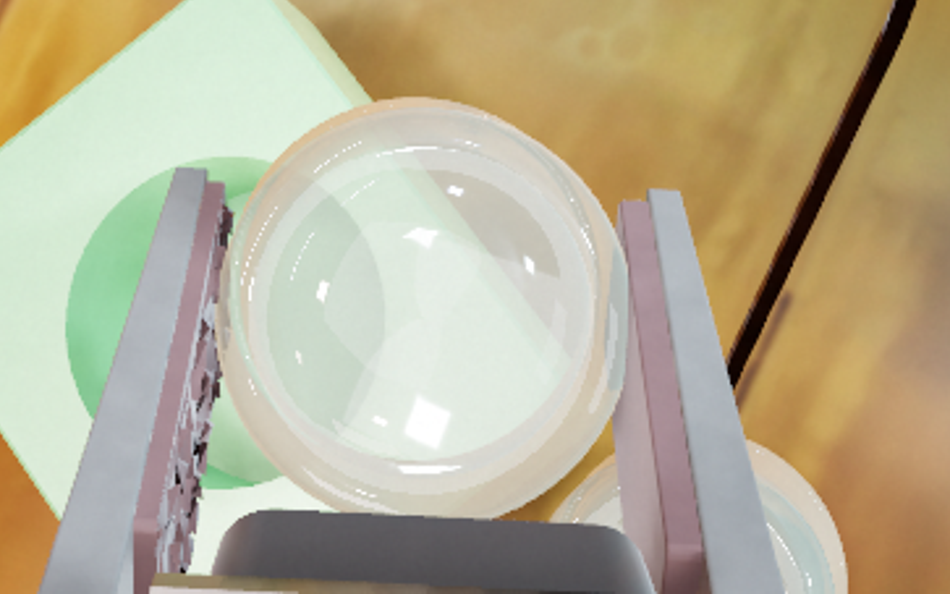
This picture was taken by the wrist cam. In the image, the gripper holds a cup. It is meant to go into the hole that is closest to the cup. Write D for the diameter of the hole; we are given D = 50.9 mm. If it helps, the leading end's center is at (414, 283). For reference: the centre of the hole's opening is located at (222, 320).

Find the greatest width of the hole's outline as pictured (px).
335

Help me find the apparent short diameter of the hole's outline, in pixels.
316

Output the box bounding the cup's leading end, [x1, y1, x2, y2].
[228, 98, 599, 471]

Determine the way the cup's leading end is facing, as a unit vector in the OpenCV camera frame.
[-0.01, 0.06, 1.00]

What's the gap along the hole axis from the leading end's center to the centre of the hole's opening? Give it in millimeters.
36.0 mm

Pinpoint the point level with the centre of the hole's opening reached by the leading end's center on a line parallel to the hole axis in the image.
(458, 302)

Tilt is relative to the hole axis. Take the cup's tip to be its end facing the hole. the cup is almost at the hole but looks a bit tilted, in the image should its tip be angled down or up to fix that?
its tip should be angled down.

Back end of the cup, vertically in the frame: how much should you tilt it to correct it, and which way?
7.7°, up

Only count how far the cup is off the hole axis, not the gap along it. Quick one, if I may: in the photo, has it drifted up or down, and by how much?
Up, 2.2 mm

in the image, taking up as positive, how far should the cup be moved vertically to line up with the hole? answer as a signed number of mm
-2.2 mm

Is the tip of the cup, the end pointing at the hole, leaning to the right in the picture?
No

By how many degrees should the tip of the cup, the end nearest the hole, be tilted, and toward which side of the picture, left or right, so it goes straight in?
11.4° to the right
